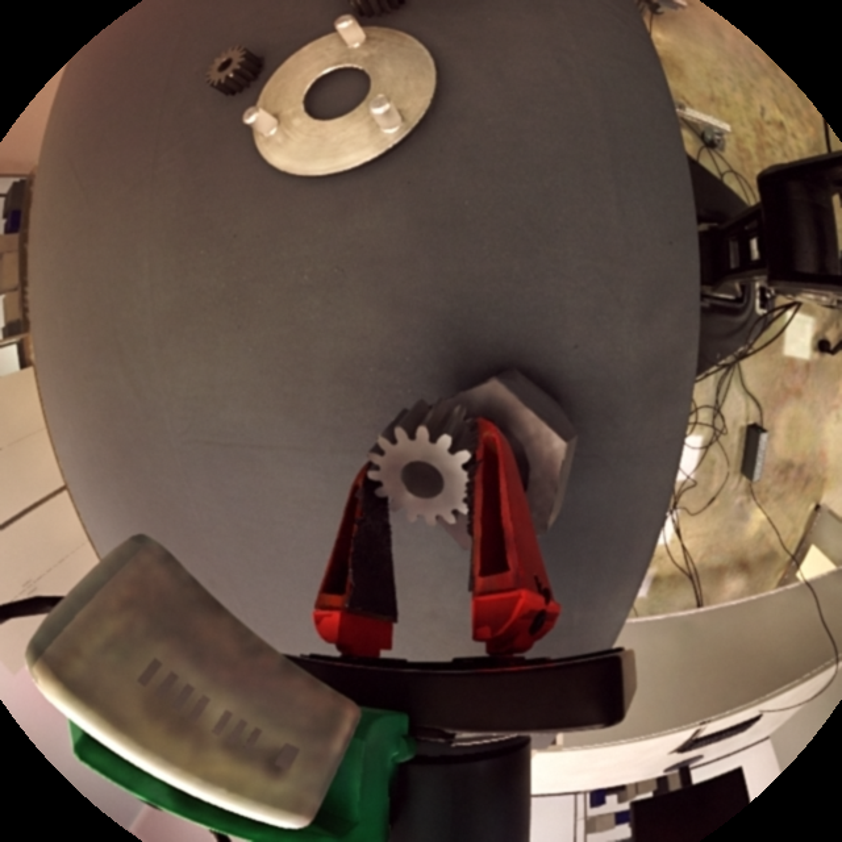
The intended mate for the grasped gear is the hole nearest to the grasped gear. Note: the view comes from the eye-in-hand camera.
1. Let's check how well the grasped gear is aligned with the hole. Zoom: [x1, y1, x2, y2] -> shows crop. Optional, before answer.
[370, 310, 640, 580]
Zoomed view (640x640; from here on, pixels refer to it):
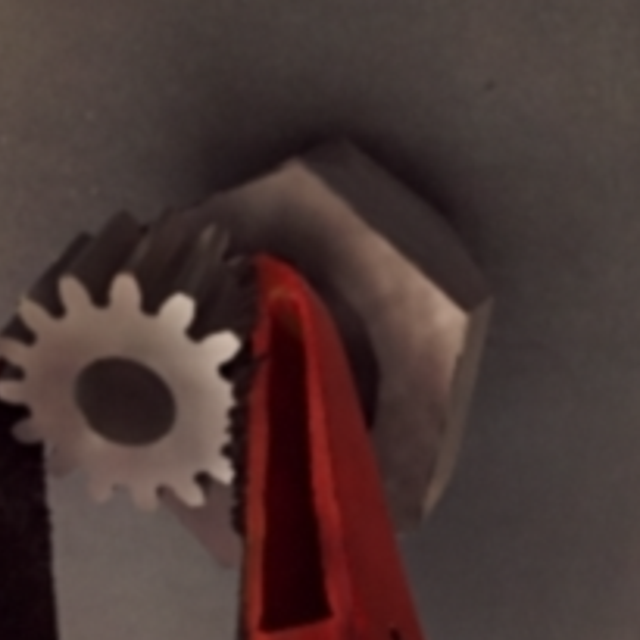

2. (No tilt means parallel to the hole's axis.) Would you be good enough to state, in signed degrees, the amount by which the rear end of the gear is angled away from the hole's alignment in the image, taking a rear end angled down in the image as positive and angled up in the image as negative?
+24°

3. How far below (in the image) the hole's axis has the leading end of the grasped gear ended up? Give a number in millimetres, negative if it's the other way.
-15

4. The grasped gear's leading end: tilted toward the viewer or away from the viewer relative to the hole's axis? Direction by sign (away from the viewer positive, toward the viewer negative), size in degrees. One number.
5

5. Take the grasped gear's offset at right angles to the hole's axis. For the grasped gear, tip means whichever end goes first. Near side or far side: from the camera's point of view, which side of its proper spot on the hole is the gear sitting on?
Far side

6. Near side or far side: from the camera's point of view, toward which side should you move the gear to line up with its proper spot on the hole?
Near side
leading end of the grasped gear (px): [167, 321]
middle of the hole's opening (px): [261, 378]
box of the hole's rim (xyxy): [156, 257, 378, 494]
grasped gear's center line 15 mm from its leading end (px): [143, 366]
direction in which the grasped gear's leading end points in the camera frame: [0.30, -0.41, 0.86]
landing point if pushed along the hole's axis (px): [198, 314]
